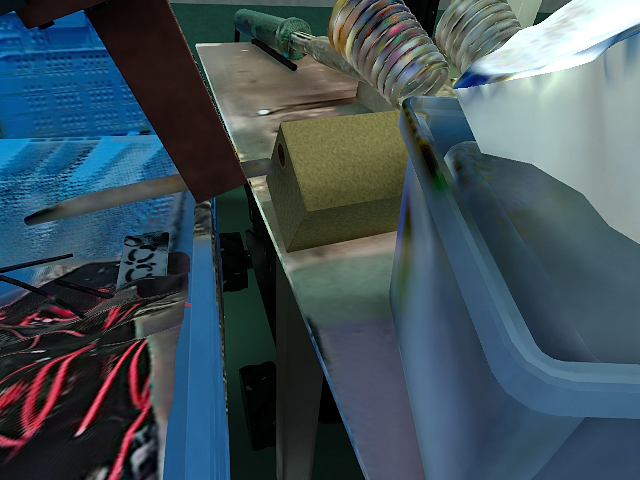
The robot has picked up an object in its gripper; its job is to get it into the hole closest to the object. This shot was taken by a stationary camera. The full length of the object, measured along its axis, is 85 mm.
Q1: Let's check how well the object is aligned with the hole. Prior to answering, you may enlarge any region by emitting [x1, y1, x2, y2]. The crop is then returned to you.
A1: [210, 110, 310, 210]
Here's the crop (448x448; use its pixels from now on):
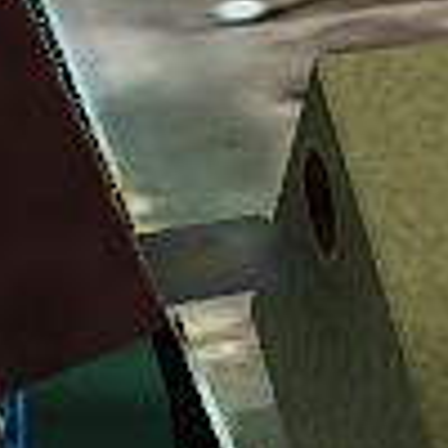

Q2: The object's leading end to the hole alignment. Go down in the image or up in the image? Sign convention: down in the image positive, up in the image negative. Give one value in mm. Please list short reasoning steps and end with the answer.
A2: Leading end at (281, 246), hole at (319, 201)
Gap along the axis ≈ 3.4 mm
Pushed straight in, it lands at (320, 241)
Its miss has a component of 39.5 px down in the image
Scale that way ≈ 12.06 px/mm
Offset = 39.5 / 12.06 = 3.3 mm
So: -3.3

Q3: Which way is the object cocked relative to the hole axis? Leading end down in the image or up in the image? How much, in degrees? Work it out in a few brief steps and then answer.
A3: Leading end at (281, 246)
10 mm back along its center line: (165, 271)
If it were straight, that would be at (164, 262)
The difference has a component of 8.7 px down in the image
At about 12.25 px/mm, that's 8.7 / 12.25 = 0.7 mm
Its back end leans asin(0.7 / 10) = 4° that way, so its leading end points up in the image
So: Up, 4°

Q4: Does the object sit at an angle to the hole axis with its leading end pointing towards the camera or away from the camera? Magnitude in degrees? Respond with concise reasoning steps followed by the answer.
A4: Leading end at (281, 246)
10 mm back along its center line: (165, 271)
If it were straight, that would be at (164, 262)
The difference has a component of 1.2 px away from the camera
At about 2.29 px/mm, that's 1.2 / 2.29 = 0.5 mm
Its back end leans asin(0.5 / 10) = 3° that way, so its leading end points towards the camera
So: Towards, 3°

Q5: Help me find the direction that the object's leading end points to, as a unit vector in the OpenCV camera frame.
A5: [0.94, -0.24, 0.25]

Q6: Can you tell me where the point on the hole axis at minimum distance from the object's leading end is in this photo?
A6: (280, 206)

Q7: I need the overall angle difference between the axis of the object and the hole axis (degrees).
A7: 5°
